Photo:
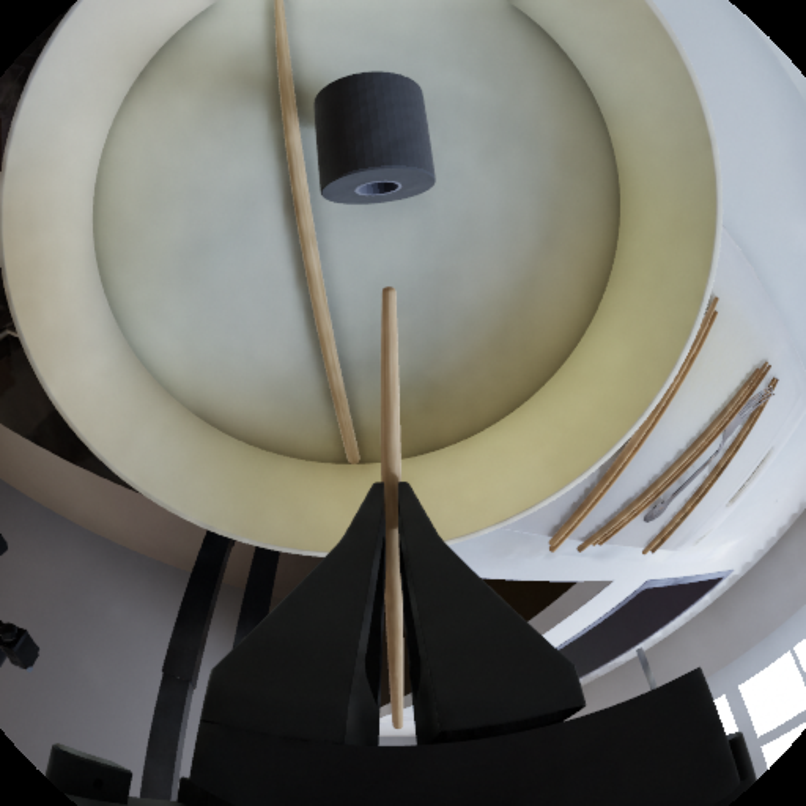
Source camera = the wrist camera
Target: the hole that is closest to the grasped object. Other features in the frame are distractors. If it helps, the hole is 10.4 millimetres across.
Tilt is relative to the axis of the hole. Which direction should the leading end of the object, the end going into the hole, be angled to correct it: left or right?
left
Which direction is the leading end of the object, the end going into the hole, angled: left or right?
right
